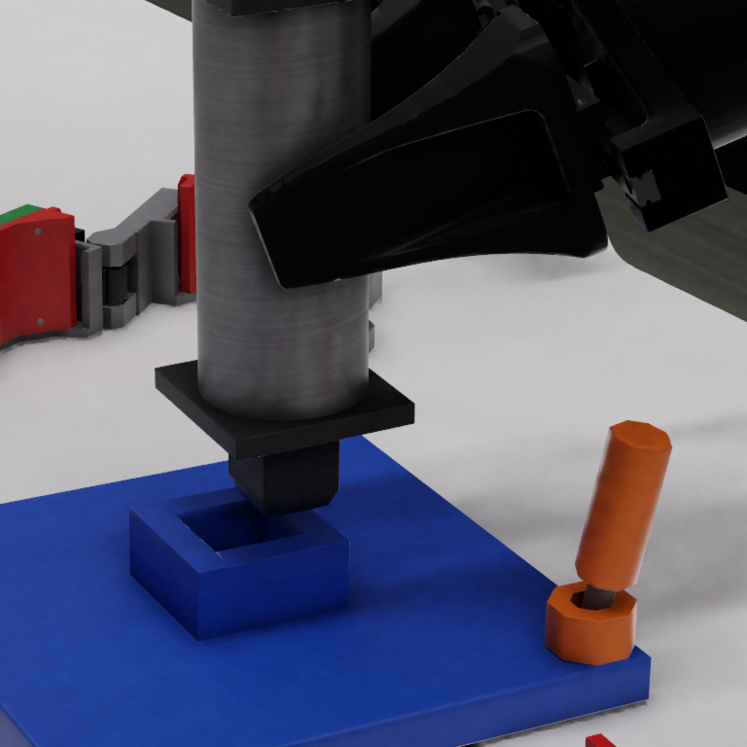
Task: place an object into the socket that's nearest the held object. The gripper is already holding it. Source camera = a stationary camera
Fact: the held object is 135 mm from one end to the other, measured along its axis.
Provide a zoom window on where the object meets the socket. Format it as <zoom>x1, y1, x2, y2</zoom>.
<zoom>70, 220, 480, 630</zoom>
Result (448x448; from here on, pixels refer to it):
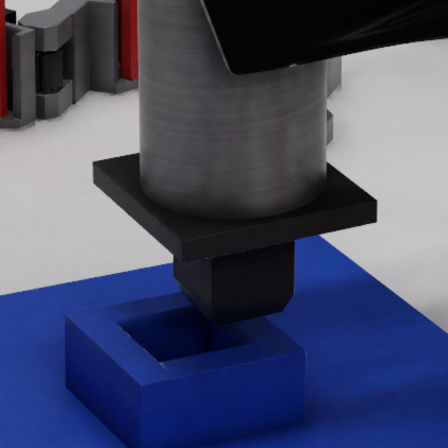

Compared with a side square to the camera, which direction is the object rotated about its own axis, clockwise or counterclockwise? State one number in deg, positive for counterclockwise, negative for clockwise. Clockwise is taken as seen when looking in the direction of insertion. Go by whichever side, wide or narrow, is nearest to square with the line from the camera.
+26

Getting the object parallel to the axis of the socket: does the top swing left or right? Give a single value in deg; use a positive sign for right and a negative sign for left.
+1

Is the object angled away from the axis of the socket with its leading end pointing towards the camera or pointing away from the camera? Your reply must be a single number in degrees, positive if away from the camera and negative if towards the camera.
+2

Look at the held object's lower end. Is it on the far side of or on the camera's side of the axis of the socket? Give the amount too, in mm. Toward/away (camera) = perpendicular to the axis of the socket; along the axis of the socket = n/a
Camera's side, 2.4 mm

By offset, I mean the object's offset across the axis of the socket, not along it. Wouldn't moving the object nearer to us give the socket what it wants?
No
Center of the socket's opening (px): [184, 331]
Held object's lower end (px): [233, 305]
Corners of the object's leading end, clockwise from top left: [181, 297], [251, 282], [286, 312], [215, 328]
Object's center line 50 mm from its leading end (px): [232, 94]
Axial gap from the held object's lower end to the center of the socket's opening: 7.6 mm
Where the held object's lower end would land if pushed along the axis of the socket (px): [233, 336]
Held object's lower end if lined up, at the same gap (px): [184, 300]
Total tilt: 2 degrees
